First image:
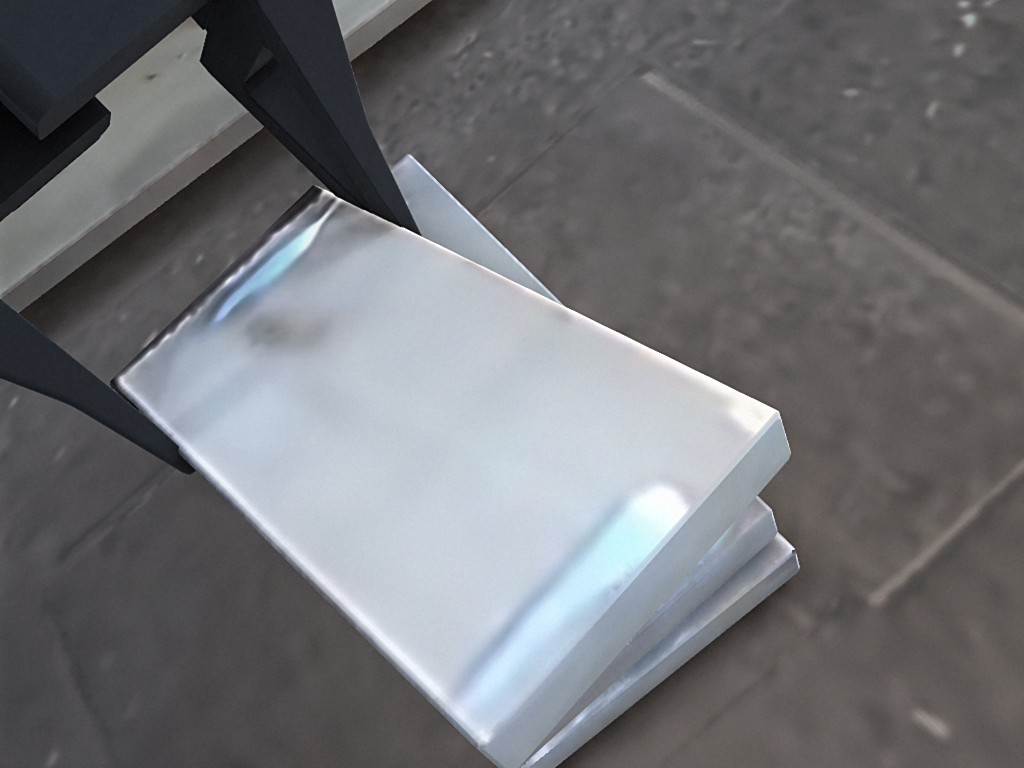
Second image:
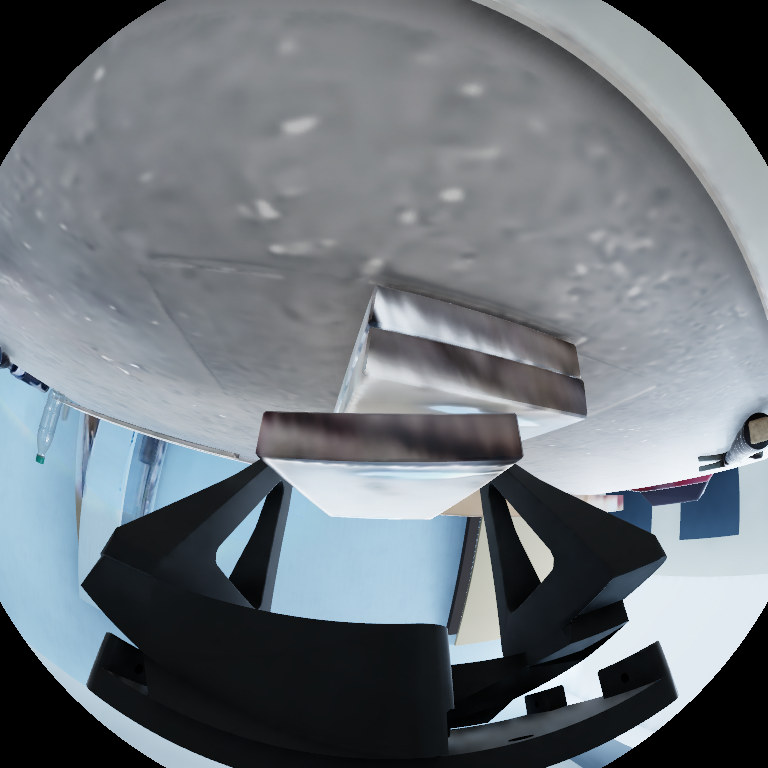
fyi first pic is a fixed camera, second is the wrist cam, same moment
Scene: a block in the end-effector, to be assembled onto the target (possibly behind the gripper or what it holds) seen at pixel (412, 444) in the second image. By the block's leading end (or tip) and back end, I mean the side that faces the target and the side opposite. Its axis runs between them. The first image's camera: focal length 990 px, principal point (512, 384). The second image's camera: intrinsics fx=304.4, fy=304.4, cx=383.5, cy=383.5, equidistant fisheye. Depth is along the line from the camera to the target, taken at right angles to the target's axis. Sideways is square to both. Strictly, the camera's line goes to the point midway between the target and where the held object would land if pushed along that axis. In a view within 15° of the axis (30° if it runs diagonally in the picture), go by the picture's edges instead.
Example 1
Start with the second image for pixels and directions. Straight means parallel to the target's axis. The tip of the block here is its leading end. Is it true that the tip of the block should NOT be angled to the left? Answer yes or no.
yes

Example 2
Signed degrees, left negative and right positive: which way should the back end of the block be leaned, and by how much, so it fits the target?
-6°

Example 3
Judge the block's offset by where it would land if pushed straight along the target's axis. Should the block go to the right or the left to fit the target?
It should go to the right.

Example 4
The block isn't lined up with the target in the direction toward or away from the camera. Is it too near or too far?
Too far

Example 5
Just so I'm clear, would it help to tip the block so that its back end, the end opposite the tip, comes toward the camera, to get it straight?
No

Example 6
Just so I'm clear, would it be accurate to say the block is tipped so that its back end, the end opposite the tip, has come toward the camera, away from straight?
Yes

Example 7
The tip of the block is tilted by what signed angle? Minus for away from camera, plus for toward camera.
-9°
